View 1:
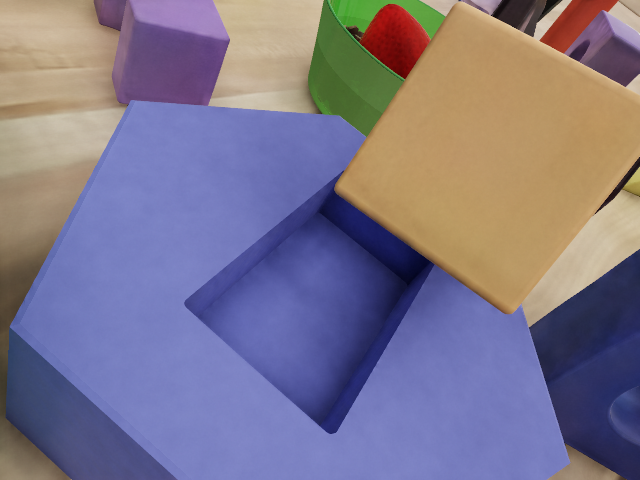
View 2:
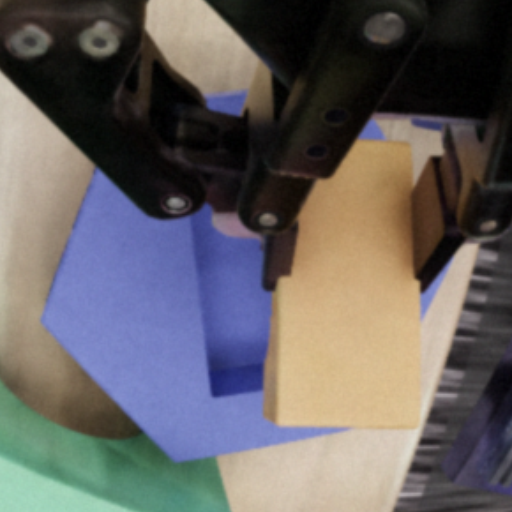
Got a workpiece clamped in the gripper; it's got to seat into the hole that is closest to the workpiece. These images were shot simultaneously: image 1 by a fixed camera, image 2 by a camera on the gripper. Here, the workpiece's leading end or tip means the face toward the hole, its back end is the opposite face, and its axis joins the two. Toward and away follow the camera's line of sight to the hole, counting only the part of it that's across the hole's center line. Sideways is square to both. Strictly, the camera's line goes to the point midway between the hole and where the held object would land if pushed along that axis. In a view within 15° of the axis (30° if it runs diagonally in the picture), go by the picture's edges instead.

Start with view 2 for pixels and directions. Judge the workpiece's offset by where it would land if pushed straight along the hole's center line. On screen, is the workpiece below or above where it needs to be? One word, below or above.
above

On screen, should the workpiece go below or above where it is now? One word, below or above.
below

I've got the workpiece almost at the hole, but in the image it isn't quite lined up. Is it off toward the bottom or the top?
top

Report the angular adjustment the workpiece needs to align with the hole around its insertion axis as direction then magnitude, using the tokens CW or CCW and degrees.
CCW 9

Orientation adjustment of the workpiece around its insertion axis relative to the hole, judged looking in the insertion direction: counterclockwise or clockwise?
counterclockwise

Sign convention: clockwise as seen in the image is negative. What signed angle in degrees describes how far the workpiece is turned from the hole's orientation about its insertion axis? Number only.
-9

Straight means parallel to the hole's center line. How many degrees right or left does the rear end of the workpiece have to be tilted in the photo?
8° right.

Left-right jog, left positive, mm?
15 mm

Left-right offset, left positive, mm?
-15 mm

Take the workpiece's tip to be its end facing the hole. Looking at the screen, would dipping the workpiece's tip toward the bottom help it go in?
No

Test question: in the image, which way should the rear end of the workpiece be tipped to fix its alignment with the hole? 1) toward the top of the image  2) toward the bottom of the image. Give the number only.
2

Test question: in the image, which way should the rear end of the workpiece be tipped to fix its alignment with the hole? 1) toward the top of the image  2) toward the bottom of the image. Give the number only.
2
